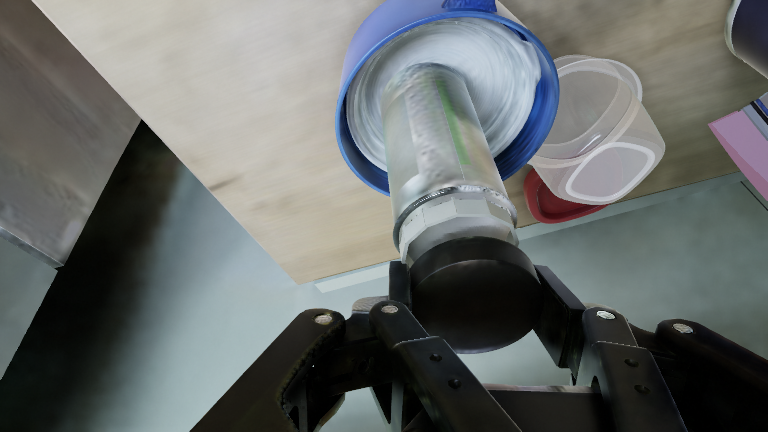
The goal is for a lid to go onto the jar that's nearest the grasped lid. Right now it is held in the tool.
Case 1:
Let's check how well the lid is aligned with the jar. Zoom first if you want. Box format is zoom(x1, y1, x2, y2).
zoom(380, 130, 590, 340)
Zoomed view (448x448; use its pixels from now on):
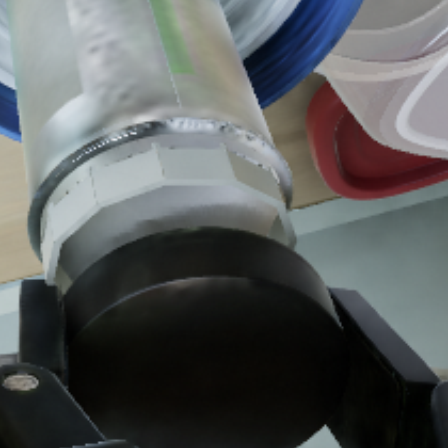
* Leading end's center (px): [190, 336]
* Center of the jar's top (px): [169, 261]
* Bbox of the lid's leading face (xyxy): [50, 225, 332, 427]
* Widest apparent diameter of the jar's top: 253 px
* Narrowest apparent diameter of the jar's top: 145 px
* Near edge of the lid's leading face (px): [164, 230]
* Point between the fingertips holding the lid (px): [178, 323]
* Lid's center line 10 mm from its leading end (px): [199, 378]
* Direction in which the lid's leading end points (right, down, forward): [0.01, -0.58, 0.82]
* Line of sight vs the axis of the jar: 55 degrees
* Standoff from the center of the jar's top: 8.0 mm
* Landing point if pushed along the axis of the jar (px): [180, 298]
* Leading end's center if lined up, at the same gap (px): [179, 299]
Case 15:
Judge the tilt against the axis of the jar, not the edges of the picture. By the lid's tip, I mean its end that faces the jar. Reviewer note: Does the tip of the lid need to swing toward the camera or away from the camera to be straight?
The tip needs to swing 14° toward the camera.
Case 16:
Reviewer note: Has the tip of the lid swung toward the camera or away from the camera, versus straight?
The tip has swung 14° away from the camera.
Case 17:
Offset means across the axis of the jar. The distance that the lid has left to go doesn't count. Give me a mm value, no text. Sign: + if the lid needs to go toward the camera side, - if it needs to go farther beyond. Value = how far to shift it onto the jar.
12.3
